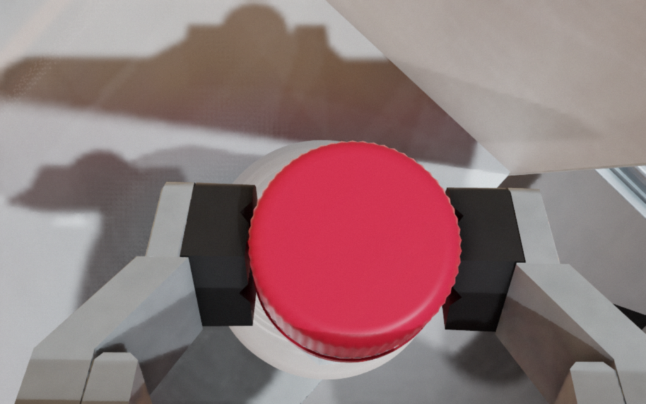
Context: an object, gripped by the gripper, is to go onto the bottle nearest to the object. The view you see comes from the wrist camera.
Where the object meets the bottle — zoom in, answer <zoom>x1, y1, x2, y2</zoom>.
<zoom>190, 104, 490, 404</zoom>
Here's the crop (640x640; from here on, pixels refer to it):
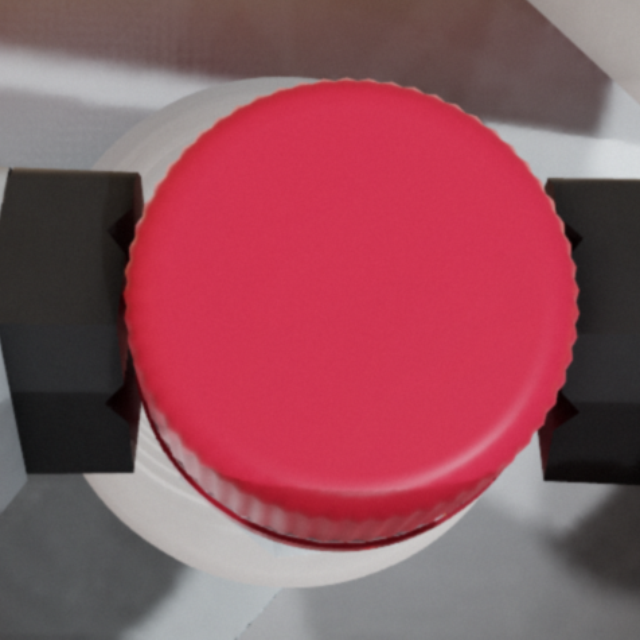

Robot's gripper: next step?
Tilt the object's rear end 17° toward the bottom of the picture, pivoting on its leading end. Move the object 0.8 mm to the left and 4.9 mm toward the bottom of the picture. Then push it straight on.

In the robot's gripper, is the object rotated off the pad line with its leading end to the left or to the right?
Left

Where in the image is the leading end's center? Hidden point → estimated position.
(336, 347)

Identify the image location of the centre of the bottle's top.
(323, 403)

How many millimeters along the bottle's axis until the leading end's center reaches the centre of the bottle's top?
Hard to tell from nearly end-on: probably 0 to 7 mm. A side view would settle it.

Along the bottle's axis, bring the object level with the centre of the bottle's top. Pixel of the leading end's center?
(332, 342)

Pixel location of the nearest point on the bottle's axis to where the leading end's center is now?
(326, 410)

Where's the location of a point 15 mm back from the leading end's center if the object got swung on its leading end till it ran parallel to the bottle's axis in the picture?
(352, 369)
